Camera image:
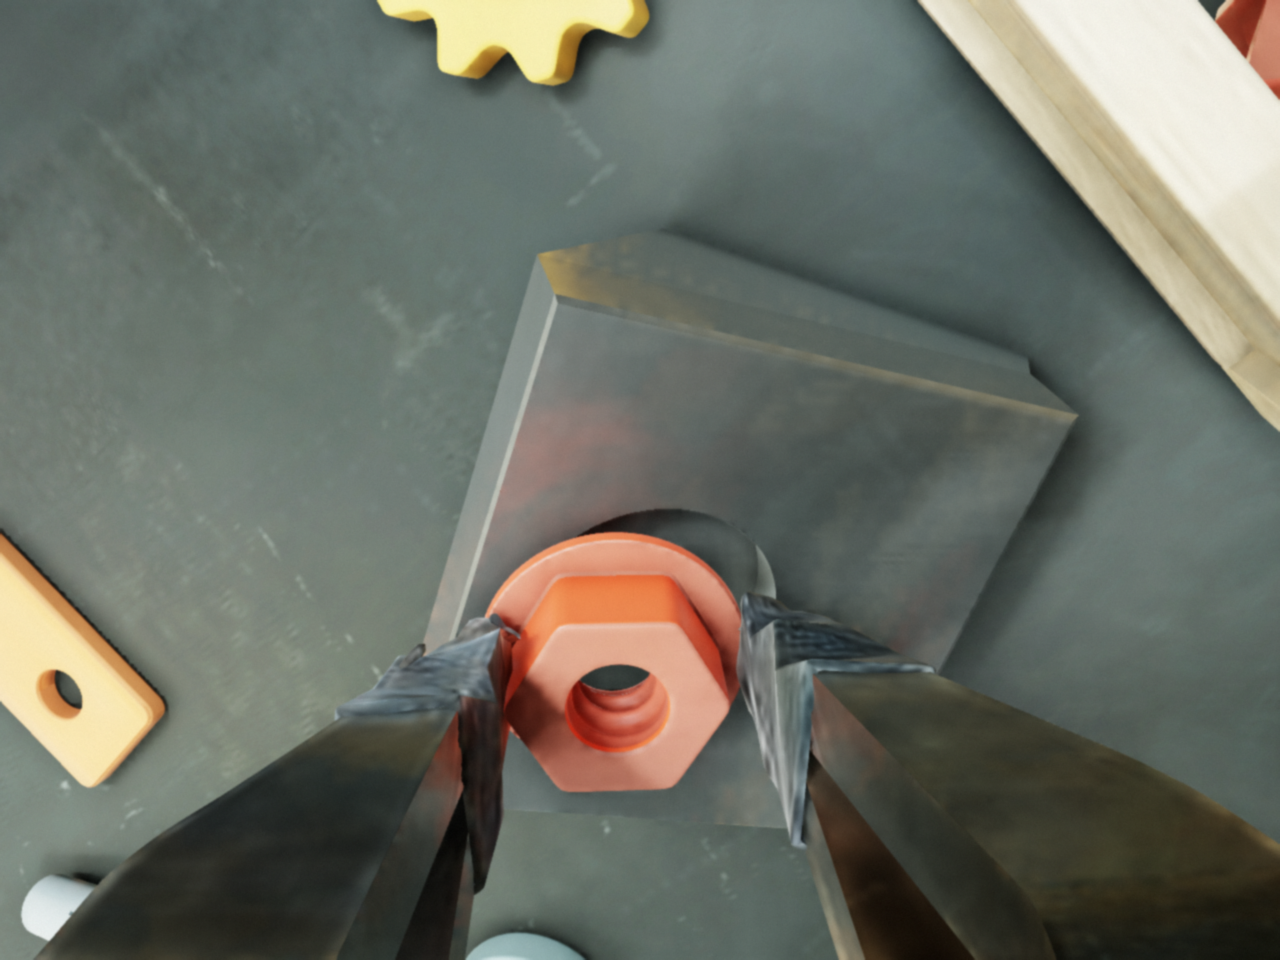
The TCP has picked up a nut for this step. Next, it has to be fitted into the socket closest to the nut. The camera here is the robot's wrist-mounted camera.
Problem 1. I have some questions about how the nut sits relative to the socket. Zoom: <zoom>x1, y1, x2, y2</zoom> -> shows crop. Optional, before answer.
<zoom>330, 170, 910, 750</zoom>
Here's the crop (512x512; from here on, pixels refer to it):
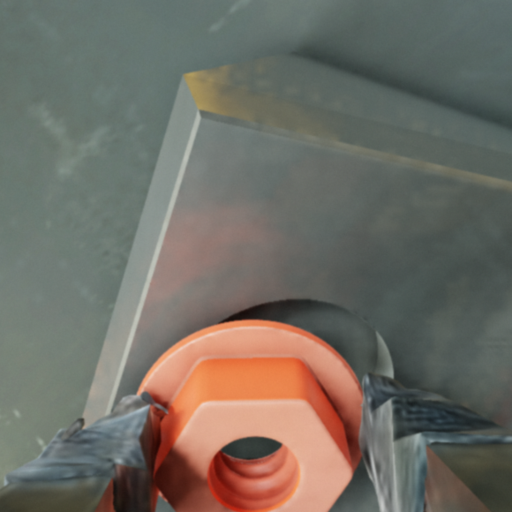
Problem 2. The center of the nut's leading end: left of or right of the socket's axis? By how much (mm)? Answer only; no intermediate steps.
6 mm left
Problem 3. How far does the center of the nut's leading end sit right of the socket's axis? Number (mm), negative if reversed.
-6
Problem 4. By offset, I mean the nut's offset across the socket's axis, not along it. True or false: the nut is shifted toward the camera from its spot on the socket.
True
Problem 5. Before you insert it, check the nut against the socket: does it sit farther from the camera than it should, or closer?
Closer
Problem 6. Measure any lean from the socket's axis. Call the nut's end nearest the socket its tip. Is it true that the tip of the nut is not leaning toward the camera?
Yes
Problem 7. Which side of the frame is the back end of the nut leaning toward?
Left
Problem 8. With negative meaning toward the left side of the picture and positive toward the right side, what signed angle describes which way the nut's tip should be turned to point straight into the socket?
-7°
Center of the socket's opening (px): (281,399)
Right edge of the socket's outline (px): (391,359)
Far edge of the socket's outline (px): (308,481)
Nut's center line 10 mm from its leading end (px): (252,461)
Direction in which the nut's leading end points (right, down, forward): [-0.06, -0.41, 0.91]
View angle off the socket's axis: 40°
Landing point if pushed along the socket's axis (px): (235,380)
